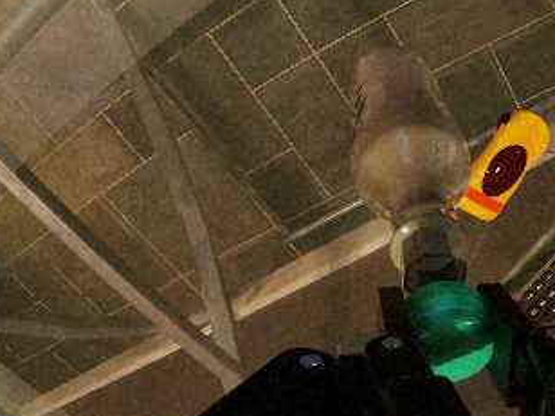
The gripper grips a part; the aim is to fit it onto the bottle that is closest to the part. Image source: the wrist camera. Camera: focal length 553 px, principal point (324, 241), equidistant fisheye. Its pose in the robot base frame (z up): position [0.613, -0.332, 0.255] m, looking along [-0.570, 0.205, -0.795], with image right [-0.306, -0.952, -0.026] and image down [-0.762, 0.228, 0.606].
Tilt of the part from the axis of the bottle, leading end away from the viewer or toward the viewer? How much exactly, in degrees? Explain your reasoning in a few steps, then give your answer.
If it were straight, the part would be seen about 46° from end-on
It's seen about 45° from end-on
Its back end leans 46 - 45 = 1° toward the viewer, so its leading end points away from the viewer
Answer: Away, 1°
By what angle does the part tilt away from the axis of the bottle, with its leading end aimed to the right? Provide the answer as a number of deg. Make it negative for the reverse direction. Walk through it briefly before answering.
Leading end at (441, 313)
10 mm back along its center line: (446, 337)
If it were straight, that would be at (446, 338)
The difference has a component of 0.9 px to the right
At about 3.55 px/mm, that's 0.9 / 3.55 = 0.3 mm
Its back end leans asin(0.3 / 10) = 2° that way, so its leading end points to the left
Answer: -2
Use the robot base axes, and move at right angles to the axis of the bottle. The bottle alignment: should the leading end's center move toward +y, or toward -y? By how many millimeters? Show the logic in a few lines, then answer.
Move to the right ≈ 0.1 mm, along [-0.04, -1.00, 0.00]
Move away from the viewer ≈ -3.1 mm, along [-1.00, 0.04, 0.00]
y: 0.1 × -1.0 + -3.1 × 0.04 = -0.2 mm
Answer: -y, 0.2 mm
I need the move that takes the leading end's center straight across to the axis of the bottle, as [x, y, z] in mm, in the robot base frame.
[3.1, -0.2, 0.0]
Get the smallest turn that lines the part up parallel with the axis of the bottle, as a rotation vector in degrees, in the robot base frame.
[-1, -1, 0]
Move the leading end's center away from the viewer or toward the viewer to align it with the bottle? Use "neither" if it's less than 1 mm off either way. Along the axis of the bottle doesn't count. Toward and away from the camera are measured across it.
Toward
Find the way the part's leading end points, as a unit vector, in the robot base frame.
[-0.02, 0.02, -1.00]
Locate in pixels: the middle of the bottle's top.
(435, 278)
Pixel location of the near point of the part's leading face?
(435, 280)
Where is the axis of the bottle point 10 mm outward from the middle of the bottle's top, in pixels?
(439, 300)
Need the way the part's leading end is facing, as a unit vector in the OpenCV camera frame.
[0.01, -0.59, 0.81]
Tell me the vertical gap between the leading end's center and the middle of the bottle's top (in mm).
12.2 mm
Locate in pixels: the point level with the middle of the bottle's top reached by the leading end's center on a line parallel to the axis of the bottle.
(436, 285)
